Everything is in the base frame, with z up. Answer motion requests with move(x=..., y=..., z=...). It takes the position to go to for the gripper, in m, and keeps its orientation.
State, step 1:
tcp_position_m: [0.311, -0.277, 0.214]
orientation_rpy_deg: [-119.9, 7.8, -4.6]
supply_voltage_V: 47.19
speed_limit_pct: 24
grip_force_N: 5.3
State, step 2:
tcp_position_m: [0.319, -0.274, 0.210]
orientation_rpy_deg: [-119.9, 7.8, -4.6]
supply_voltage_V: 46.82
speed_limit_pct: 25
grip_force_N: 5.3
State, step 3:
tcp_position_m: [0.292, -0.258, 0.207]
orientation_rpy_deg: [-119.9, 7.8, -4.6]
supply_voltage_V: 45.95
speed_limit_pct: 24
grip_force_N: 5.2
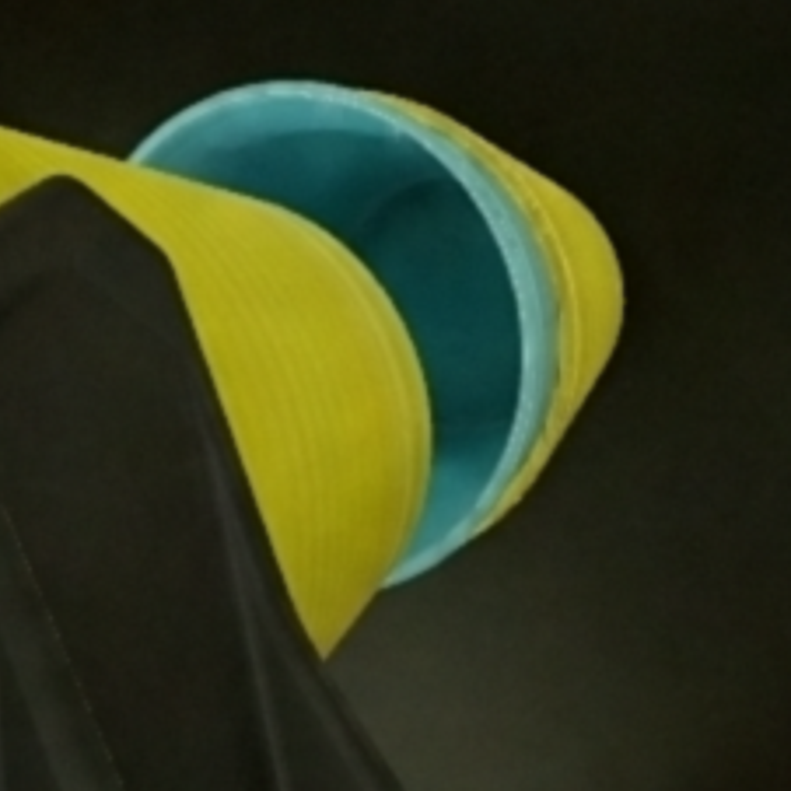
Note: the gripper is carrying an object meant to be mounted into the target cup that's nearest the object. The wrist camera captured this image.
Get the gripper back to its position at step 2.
move(x=0.319, y=-0.274, z=0.210)

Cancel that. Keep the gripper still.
move(x=0.292, y=-0.258, z=0.207)

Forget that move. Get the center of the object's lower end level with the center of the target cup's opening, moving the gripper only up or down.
move(x=0.292, y=-0.258, z=0.172)
